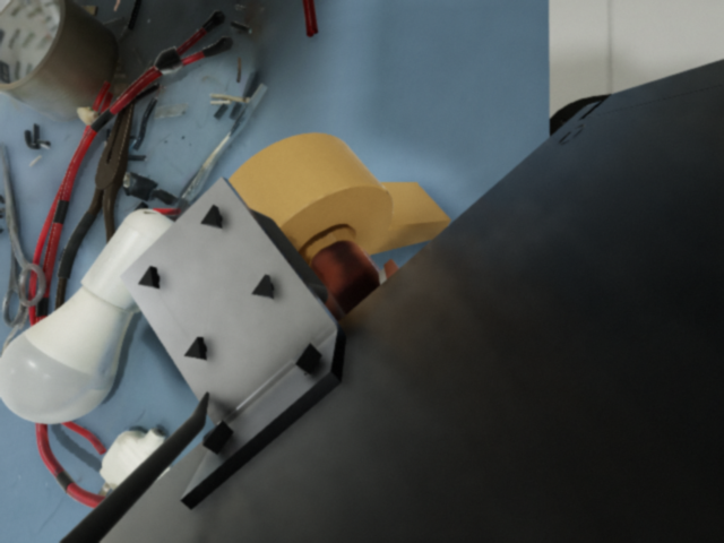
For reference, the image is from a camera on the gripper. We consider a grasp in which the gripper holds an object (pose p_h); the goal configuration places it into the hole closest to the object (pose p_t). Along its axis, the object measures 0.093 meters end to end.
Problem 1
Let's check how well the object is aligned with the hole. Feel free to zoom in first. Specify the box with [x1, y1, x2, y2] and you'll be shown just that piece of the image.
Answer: [270, 180, 400, 310]
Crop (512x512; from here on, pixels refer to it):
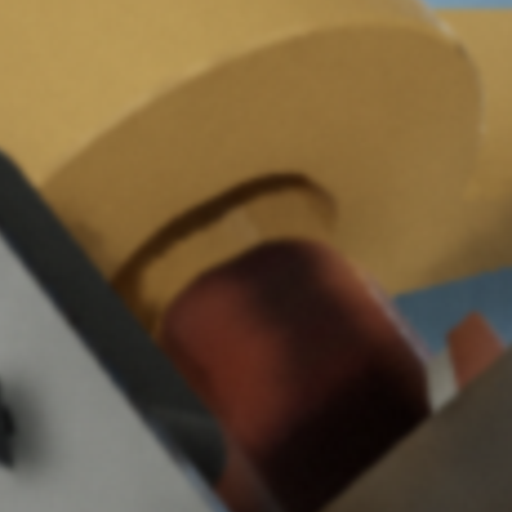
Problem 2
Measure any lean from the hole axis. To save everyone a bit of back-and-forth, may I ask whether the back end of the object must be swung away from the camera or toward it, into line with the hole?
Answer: Away
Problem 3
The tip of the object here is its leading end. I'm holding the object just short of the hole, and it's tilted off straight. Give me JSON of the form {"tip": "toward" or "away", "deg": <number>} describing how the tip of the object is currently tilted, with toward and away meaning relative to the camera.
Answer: {"tip": "away", "deg": 4}
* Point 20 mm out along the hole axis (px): (328, 433)
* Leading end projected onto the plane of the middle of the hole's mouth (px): (227, 302)
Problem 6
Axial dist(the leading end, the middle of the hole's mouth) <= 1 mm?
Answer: Yes
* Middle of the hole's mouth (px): (214, 280)
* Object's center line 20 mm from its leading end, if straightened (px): (343, 458)
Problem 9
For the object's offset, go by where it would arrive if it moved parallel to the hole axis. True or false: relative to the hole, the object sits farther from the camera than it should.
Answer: True
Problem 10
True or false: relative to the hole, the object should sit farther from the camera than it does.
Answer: False
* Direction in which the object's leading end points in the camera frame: [-0.53, -0.71, 0.46]
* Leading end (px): (232, 308)
